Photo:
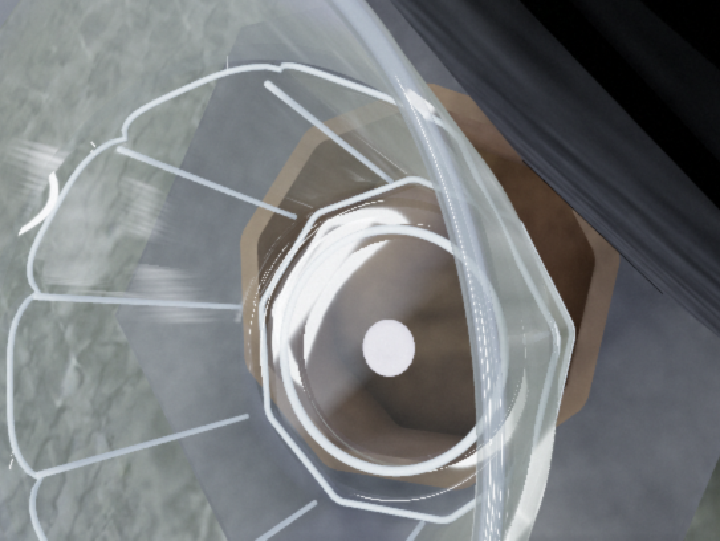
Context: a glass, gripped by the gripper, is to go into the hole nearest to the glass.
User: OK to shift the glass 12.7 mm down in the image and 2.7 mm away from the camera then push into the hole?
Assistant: No. That move goes the wrong way. Tilt the glass's rear end 2° up in the image, pivoting on its leading end. Shift the glass 12.7 mm up in the image and 2.7 mm away from the camera. Then push it straight in.
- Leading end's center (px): (404, 345)
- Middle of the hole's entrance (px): (409, 279)
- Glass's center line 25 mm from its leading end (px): (345, 353)
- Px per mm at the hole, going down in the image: 5.0
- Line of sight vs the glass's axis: 22°
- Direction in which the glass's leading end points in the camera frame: [0.35, 0.11, 0.93]
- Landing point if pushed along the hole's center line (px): (415, 345)
